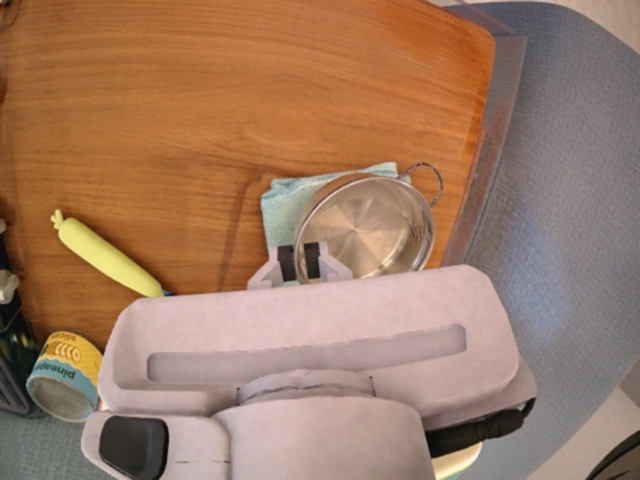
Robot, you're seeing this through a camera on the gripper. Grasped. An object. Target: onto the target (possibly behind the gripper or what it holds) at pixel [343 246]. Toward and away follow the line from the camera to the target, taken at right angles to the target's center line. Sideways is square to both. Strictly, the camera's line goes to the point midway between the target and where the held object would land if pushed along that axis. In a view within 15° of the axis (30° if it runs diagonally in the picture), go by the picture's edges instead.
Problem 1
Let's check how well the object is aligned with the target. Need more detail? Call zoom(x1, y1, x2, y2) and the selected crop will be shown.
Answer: zoom(140, 40, 500, 400)
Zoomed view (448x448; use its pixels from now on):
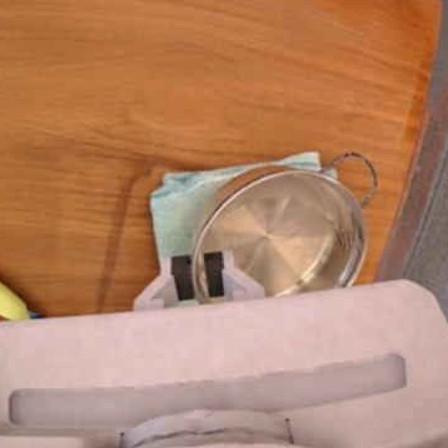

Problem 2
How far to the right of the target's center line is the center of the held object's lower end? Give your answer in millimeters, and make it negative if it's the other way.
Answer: 13.6

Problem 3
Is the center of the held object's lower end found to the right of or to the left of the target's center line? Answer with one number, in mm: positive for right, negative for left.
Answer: 13.6

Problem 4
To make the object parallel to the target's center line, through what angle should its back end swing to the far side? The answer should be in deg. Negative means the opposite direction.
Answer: -1.0

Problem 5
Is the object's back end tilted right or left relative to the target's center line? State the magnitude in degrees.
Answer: Left, 1.0°

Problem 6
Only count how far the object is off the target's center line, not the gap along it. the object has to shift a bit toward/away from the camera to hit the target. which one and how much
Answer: away, 9.0 mm
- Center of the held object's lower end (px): [266, 237]
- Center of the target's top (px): [252, 257]
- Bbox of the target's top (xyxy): [151, 163, 338, 342]
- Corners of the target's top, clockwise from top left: [151, 183], [338, 163], [325, 310], [172, 342]
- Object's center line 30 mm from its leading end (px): [285, 262]
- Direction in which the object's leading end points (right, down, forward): [-0.25, -0.46, 0.85]
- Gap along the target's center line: 5.4 mm
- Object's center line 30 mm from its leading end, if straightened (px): [286, 261]
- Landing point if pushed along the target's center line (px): [263, 233]
